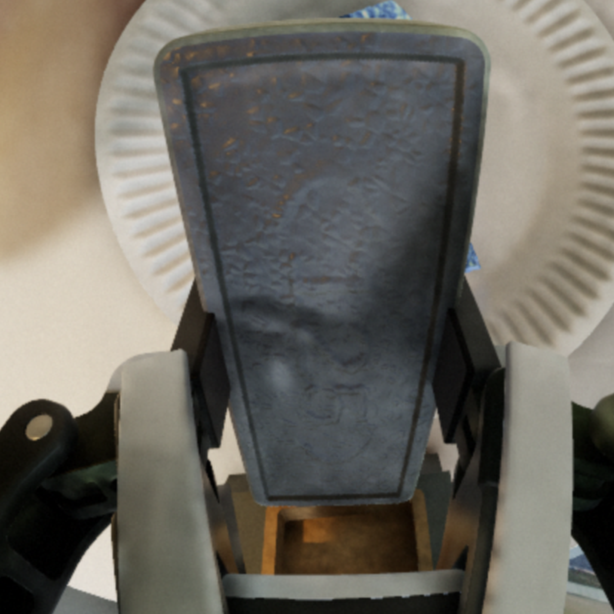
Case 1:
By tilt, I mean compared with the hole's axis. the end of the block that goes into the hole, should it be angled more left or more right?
right
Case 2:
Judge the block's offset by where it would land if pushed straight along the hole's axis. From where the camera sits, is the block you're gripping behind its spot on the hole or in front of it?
Behind
